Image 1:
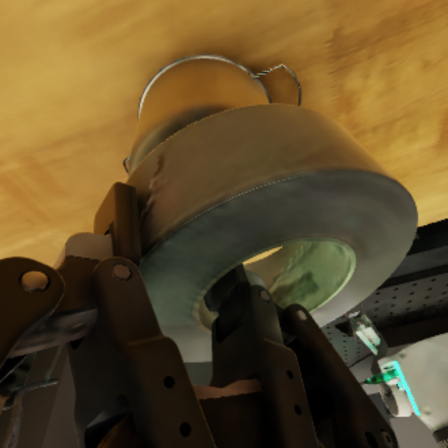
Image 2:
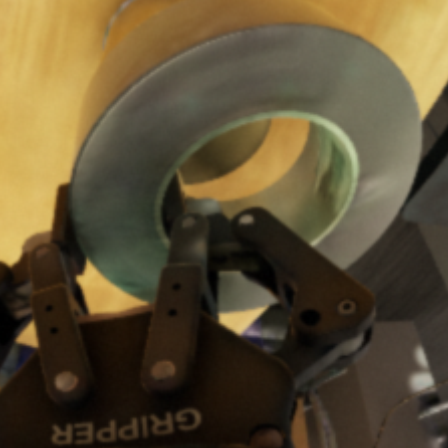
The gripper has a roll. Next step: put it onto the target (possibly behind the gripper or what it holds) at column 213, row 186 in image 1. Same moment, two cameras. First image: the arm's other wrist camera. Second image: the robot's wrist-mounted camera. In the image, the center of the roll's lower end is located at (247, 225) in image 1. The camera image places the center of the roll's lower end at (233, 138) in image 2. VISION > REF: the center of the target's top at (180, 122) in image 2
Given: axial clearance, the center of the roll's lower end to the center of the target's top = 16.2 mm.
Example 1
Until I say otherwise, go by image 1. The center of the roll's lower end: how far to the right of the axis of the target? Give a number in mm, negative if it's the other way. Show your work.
Leading end at (247, 225), target at (213, 186)
Gap along the axis ≈ 16.2 mm
Pushed straight on, it lands at (243, 206)
Its miss has a component of 26.7 px to the right
Scale that way ≈ 1.72 px/mm
Offset = 26.7 / 1.72 = 15.5 mm
Final answer: 15.5
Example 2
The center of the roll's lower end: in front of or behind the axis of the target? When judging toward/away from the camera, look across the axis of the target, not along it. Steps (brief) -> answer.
Image 1: leading end at (247, 225), target at (213, 186)
Image 2: leading end at (233, 138), target at (180, 122)
Let g be the gap along the axis, d the offset away from image 1's camera, and s the offset to the right in image 1
s ≈ 15.6 mm
In image 1 it looks 23.3 mm out along the axis: 0.61 g + 0.79 d - 0.06 s = 23.3
In image 2 it looks 23.8 mm across the axis (right is positive): 0.83 d + 0.56 s = 23.8
Solving: g = 16.2 mm, d = 18.1 mm
Final answer: Behind
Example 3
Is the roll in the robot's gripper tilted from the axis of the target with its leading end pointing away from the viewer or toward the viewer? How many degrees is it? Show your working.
Leading end at (247, 225)
30 mm back along its center line: (265, 267)
If it were straight, that would be at (255, 268)
The difference has a component of 1.5 px away from the viewer
At about 1.17 px/mm, that's 1.5 / 1.17 = 1.3 mm
Its back end leans asin(1.3 / 30) = 2° that way, so its leading end points toward the viewer
Final answer: 2° toward
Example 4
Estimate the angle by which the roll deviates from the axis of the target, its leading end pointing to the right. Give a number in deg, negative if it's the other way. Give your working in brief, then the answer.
Leading end at (247, 225)
30 mm back along its center line: (265, 267)
If it were straight, that would be at (255, 268)
The difference has a component of 10.0 px to the right
At about 1.99 px/mm, that's 10.0 / 1.99 = 5.0 mm
Its back end leans asin(5.0 / 30) = 10° that way, so its leading end points to the left
Final answer: -10
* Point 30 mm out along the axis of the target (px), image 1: (217, 224)
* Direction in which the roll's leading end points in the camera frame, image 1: [-0.30, -0.71, 0.63]
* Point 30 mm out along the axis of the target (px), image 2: (180, 164)
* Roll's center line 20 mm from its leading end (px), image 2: (244, 163)
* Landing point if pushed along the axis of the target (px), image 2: (229, 117)
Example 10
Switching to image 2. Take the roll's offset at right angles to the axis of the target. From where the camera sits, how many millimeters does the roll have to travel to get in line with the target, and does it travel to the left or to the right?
23.9 mm, to the left
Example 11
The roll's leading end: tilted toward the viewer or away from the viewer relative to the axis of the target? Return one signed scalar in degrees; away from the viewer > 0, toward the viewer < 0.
6
